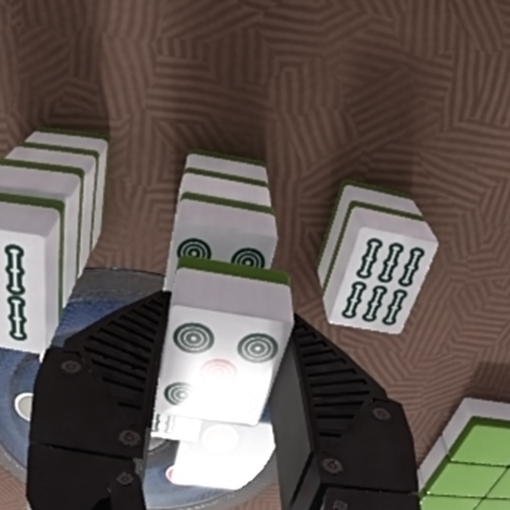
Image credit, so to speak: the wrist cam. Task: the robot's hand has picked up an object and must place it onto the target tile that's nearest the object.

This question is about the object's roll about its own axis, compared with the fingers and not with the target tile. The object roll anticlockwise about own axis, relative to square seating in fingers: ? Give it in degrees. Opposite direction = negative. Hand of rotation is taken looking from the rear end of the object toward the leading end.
1
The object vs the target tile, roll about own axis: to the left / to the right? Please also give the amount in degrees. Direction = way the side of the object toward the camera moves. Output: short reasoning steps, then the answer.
Across its leading end, its midline runs from [169, 312] to [272, 329]
Matched to the target tile, that would run from [169, 312] to [272, 329]
So it's rolled about 0°
So: 0 deg
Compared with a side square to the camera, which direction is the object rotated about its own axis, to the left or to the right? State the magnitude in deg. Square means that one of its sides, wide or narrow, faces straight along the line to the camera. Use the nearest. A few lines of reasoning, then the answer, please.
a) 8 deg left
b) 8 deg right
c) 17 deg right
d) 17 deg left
Across its leading end, its midline runs from [169, 312] to [272, 329]
Square to the camera, that would run from [169, 317] to [274, 323]
So it's rolled about 8° to the right
So: b
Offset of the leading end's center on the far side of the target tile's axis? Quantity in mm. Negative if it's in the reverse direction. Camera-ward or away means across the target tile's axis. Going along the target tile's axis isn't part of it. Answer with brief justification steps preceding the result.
Leading end at [221, 320], target tile at [215, 287]
Gap along the axis ≈ 16.0 mm
Pushed straight on, it lands at [222, 294]
Its miss has a component of 6.4 px further from the camera
Scale that way ≈ 2.29 px/mm
Offset = 6.4 / 2.29 = 2.8 mm
So: 2.8
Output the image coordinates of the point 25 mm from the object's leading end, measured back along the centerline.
[218, 373]
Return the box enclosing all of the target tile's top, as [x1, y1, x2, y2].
[157, 218, 279, 347]
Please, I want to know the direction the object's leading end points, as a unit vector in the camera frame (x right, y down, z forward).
[0.05, -0.65, 0.76]
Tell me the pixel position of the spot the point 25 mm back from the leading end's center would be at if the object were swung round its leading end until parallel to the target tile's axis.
[219, 369]
